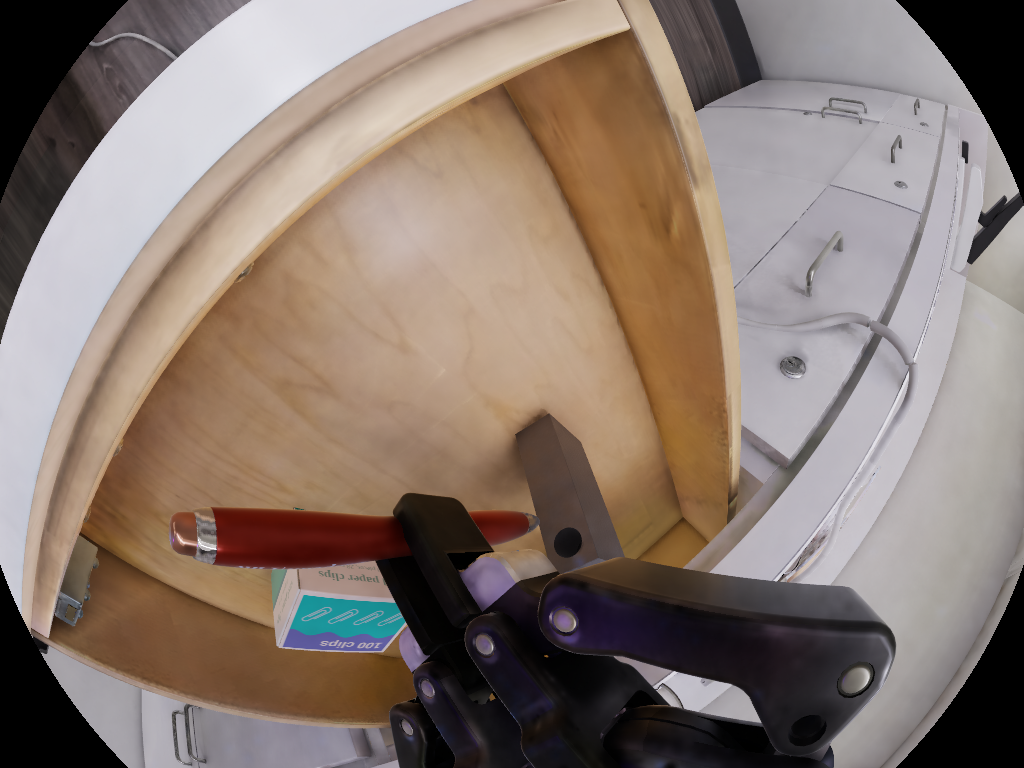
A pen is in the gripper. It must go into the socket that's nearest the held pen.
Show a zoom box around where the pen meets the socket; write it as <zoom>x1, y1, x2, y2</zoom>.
<zoom>470, 440, 610, 580</zoom>
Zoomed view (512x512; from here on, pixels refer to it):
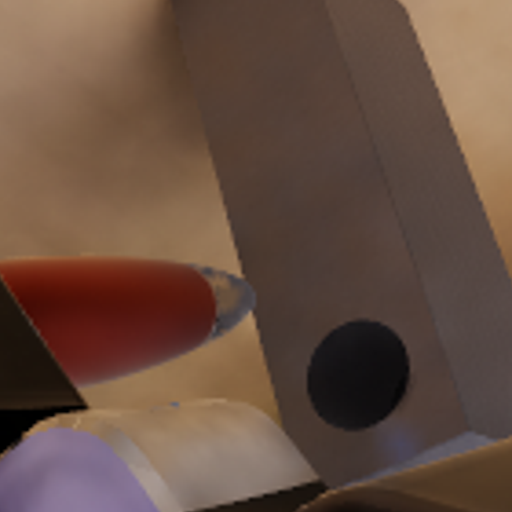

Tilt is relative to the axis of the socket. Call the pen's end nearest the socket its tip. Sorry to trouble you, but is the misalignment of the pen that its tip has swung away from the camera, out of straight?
Yes

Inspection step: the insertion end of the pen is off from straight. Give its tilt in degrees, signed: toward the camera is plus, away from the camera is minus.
-12°

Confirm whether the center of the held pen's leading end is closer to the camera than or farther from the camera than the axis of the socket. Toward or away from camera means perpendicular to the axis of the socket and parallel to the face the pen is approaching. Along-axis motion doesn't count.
Farther

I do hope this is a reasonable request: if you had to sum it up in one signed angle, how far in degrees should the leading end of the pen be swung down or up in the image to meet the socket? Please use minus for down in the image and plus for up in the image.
-15°

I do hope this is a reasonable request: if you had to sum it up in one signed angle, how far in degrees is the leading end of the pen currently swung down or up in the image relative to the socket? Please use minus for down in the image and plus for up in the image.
+15°

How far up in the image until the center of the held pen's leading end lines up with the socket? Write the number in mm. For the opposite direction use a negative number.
-3.3

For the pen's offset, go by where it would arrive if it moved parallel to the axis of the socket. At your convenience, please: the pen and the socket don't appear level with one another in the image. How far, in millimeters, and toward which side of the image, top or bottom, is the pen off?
Toward the top, 3.3 mm
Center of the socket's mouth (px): (357, 374)
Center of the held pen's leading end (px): (242, 297)
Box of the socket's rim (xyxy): [307, 319, 408, 430]
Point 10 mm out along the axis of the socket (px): (320, 360)
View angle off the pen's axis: 27 degrees
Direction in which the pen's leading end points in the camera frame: [0.51, 0.25, 0.82]
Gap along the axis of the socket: 27.8 mm
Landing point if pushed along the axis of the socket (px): (352, 346)
